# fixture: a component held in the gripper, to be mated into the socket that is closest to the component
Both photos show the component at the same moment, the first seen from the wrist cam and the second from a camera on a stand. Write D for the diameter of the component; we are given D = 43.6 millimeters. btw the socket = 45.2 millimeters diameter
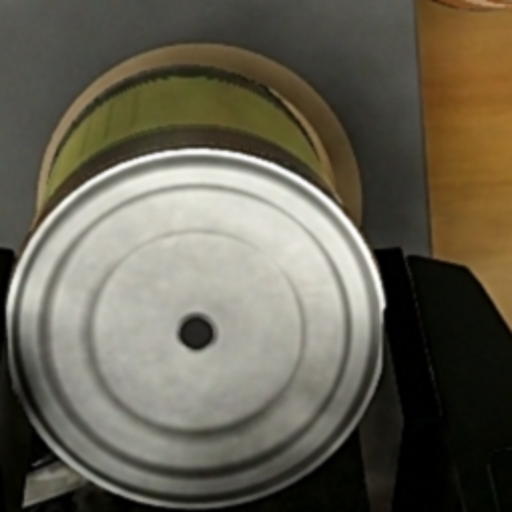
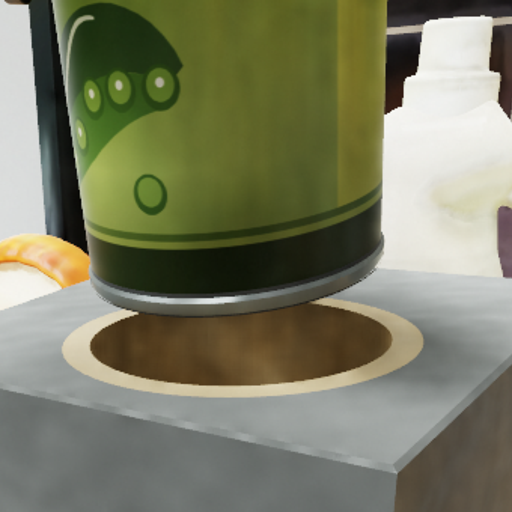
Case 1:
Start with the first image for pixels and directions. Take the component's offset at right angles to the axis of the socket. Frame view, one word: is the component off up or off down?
up

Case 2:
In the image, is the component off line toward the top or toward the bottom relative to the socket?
Toward the top

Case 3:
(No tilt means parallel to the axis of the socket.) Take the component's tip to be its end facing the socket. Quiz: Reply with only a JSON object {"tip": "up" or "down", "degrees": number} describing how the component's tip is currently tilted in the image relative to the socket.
{"tip": "up", "degrees": 7}

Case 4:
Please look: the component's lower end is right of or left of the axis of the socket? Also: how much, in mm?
Left, 2 mm

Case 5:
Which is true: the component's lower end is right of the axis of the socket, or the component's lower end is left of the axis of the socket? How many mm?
Left, 2 mm

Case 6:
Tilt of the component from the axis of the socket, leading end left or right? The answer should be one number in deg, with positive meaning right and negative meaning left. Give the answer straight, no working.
-1
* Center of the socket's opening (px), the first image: (199, 207)
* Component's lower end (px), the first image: (185, 201)
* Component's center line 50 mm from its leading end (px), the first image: (194, 305)
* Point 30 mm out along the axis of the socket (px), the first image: (203, 234)
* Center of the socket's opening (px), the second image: (236, 336)
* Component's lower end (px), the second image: (232, 262)
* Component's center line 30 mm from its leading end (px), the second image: (219, 46)
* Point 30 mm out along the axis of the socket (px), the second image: (237, 127)
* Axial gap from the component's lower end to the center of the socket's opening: 11 mm
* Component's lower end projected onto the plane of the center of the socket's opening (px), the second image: (232, 331)
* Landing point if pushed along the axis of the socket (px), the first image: (185, 194)

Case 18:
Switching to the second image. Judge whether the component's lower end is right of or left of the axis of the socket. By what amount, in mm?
Left, 1 mm

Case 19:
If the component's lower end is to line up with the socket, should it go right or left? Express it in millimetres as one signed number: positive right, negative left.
1
